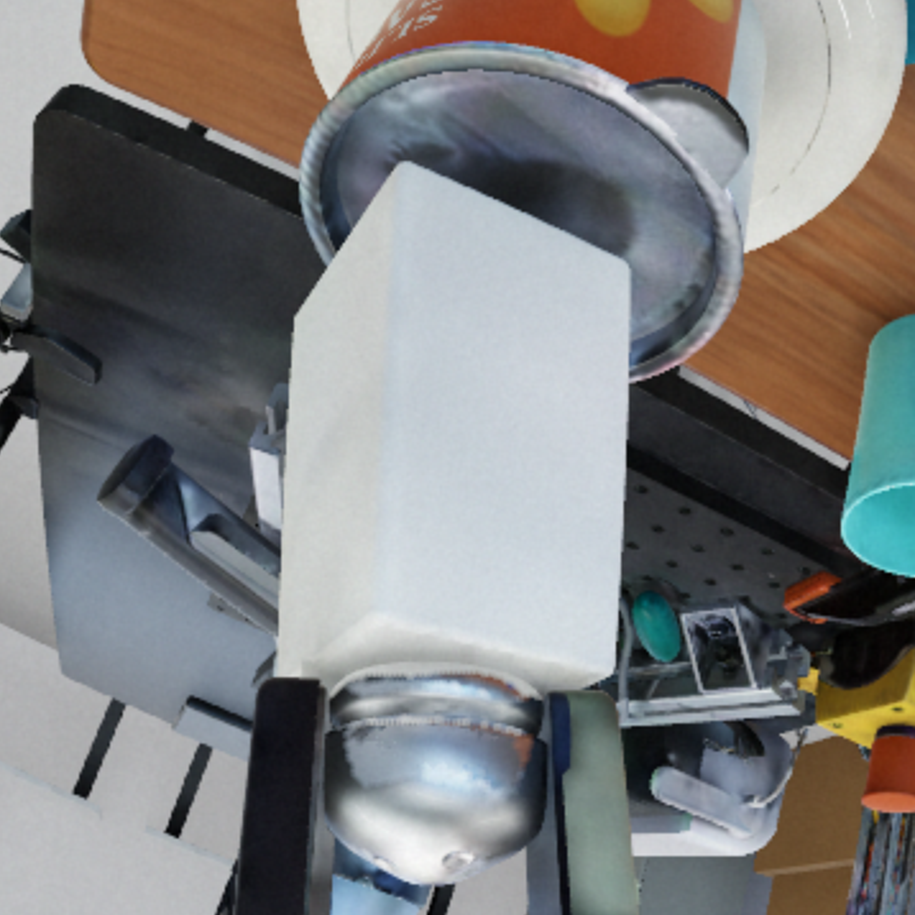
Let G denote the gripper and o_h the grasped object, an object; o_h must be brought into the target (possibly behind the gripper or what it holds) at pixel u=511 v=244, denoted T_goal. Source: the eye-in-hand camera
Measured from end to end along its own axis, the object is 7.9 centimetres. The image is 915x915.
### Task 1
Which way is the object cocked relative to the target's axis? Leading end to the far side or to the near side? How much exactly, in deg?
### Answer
Far side, 4°

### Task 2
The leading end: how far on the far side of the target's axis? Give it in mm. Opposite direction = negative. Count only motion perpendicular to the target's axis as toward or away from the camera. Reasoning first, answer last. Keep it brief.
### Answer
Leading end at [456, 286], target at [511, 244]
Gap along the axis ≈ 7.2 mm
Pushed straight in, it lands at [470, 252]
Its miss has a component of 22.5 px to the far side
Scale that way ≈ 4.82 px/mm
Offset = 22.5 / 4.82 = 4.7 mm
Final answer: 4.7

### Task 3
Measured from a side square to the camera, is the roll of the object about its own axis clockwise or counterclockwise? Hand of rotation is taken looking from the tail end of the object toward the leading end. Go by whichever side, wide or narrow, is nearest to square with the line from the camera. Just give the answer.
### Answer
Clockwise

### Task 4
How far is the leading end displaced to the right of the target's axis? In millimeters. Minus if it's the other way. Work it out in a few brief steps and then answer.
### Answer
Leading end at [456, 286], target at [511, 244]
Gap along the axis ≈ 7.2 mm
Pushed straight in, it lands at [470, 252]
Its miss has a component of 35.0 px left
Scale that way ≈ 7.03 px/mm
Offset = 35.0 / 7.03 = 5.0 mm
Final answer: -5.0

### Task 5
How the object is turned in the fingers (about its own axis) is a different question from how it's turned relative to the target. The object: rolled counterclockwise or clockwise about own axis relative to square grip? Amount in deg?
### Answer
Clockwise, 25°

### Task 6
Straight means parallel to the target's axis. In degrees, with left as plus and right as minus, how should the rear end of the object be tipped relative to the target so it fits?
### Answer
+14°

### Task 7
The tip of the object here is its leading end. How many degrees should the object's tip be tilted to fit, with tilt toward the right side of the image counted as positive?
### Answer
14°

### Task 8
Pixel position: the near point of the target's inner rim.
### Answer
[576, 90]

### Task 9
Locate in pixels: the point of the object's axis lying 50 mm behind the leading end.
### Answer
[441, 620]

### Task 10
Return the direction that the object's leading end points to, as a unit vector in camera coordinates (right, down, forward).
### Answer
[0.02, -0.86, 0.51]

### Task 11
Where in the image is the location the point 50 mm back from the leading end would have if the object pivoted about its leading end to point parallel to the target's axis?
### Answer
[330, 604]

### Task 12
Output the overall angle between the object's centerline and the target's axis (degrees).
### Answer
15°

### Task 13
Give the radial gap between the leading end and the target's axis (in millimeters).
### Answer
6.8 mm
